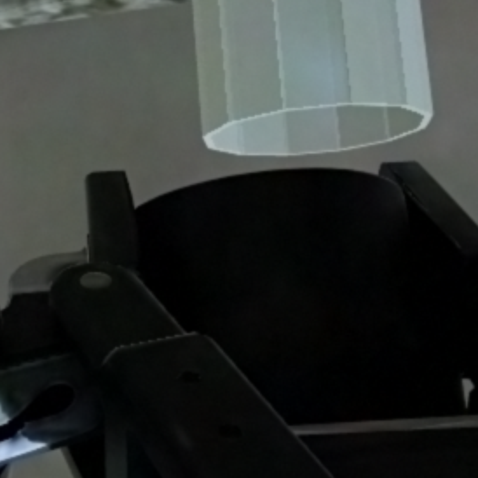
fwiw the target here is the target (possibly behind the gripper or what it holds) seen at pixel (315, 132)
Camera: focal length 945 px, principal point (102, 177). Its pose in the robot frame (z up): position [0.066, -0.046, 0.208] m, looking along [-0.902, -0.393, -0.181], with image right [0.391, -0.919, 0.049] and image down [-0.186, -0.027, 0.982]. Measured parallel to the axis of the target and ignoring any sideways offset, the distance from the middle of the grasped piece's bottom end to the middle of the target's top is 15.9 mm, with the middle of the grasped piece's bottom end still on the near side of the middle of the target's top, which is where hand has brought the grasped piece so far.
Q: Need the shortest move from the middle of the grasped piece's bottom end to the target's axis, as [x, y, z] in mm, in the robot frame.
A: [-5.6, -17.2, 0.0]
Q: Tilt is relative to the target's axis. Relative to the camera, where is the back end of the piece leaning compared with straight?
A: Toward the camera
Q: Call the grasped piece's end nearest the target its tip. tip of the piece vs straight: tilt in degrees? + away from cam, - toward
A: +7.6°
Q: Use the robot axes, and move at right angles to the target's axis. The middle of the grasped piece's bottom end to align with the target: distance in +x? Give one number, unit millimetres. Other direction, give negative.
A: -5.6
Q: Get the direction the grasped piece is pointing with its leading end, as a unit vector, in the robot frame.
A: [-0.14, -0.03, -0.99]
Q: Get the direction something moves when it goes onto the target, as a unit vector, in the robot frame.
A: [0.00, 0.00, -1.00]
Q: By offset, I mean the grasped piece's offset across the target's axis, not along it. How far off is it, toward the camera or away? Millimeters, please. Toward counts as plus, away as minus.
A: +14.4 mm
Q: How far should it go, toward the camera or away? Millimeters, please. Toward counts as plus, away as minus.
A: -14.4 mm
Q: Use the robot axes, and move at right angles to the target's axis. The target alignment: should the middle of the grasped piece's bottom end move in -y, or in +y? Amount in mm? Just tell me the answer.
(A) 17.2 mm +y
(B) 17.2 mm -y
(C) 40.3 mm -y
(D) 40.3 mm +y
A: B
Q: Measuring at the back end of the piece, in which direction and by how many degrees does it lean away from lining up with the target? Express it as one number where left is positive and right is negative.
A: -3.4°
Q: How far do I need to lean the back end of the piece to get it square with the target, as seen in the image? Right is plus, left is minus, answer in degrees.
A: -3.4°
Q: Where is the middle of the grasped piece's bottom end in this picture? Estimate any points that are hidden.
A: (258, 212)
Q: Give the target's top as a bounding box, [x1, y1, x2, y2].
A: [202, 103, 432, 155]
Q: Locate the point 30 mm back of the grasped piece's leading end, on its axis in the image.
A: (283, 394)
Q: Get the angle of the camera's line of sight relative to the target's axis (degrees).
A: 77.8 degrees
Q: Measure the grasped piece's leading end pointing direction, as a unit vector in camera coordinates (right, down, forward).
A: [-0.08, -0.95, 0.32]
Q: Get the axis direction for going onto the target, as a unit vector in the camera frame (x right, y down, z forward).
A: [-0.05, -0.98, 0.18]
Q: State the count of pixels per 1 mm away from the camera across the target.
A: 1.2
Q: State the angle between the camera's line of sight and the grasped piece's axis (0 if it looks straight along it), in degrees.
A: 74.6 degrees
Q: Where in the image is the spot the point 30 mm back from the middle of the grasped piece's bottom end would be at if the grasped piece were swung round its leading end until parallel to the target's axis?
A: (273, 395)
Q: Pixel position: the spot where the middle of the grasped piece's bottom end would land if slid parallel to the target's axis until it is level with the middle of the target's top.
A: (251, 120)
